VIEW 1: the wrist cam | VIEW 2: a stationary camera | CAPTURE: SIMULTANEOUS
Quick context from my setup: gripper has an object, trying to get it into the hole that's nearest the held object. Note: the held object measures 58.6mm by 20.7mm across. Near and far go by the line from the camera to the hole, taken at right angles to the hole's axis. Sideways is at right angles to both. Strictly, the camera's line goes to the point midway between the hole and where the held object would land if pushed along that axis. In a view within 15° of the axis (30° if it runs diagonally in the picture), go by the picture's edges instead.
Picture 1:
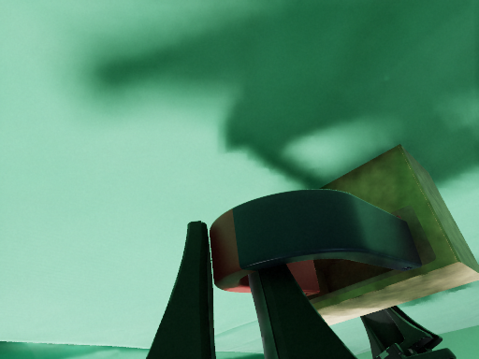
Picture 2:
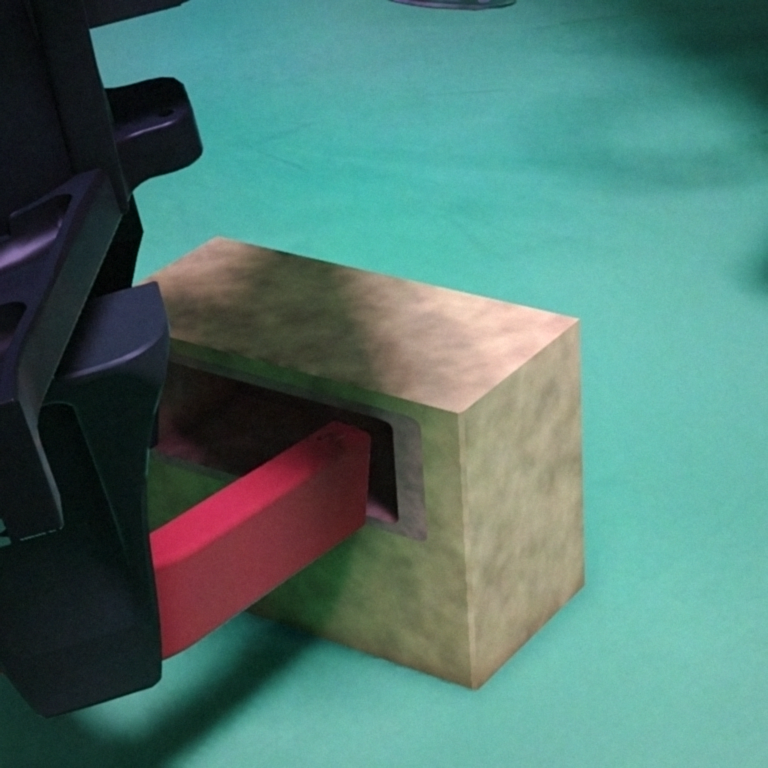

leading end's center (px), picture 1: (352, 261)
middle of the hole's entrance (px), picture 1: (349, 260)
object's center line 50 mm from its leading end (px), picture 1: (291, 248)
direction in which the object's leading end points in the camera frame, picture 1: [0.68, 0.26, 0.69]
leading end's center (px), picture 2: (243, 432)
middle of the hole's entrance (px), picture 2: (267, 437)
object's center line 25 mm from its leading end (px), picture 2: (161, 481)
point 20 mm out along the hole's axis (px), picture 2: (202, 483)
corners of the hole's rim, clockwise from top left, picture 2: (141, 353), (392, 422), (399, 524), (154, 450)
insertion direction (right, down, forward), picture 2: [0.56, -0.41, 0.72]
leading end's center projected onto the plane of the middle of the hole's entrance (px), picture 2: (254, 424)
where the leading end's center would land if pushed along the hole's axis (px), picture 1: (356, 262)
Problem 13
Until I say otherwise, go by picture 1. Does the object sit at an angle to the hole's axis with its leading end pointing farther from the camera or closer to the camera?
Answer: farther
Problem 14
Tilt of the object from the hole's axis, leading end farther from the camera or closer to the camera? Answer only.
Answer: farther
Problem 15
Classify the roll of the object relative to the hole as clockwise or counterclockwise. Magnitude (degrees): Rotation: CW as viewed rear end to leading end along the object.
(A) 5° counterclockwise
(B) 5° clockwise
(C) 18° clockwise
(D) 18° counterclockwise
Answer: B
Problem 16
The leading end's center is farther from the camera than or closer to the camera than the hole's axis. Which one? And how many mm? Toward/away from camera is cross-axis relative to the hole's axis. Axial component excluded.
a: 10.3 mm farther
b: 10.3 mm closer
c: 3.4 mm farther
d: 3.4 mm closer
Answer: d
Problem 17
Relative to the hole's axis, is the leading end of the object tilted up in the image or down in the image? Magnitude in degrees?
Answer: up, 4°
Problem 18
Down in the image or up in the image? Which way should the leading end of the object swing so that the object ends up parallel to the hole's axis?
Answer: down
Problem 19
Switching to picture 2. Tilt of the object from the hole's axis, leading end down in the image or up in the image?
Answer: down
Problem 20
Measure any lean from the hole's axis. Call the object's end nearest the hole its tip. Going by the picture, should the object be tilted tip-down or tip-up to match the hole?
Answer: tip-up
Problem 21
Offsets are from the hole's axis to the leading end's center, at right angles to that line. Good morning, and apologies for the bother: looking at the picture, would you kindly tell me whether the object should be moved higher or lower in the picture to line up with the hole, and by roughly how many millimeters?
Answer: Lower, by 3.4 mm
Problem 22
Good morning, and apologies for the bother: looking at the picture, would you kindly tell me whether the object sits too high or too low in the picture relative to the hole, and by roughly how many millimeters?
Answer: Too high, by 3.4 mm
